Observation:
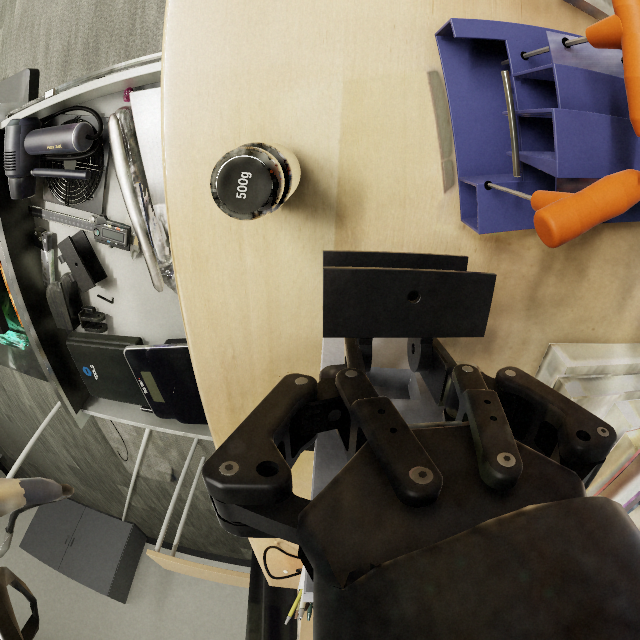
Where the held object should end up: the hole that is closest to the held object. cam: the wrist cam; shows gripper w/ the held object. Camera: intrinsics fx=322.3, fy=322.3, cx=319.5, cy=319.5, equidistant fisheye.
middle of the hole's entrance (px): (385, 382)
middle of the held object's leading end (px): (388, 369)
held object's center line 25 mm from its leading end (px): (394, 325)
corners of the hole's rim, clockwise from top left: (351, 365), (413, 369), (421, 399), (352, 396)
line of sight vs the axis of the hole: 49°
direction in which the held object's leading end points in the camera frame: [0.00, 0.91, 0.42]
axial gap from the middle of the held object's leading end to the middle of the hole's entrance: 11.4 mm
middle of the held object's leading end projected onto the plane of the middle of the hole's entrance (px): (384, 385)

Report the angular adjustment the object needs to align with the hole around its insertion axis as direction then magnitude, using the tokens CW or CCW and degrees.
CW 2

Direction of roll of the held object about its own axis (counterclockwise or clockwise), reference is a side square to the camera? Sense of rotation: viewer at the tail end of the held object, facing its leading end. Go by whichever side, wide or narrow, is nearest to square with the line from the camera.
counterclockwise

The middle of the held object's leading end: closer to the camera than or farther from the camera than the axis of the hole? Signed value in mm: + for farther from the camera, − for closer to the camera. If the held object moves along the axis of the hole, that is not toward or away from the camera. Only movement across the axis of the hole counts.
-2.3

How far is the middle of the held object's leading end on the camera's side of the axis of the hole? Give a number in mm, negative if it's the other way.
2.3

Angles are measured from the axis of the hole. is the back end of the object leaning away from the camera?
yes

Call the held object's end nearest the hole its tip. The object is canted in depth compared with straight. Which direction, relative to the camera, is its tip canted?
Toward the camera

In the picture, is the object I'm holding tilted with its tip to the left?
No
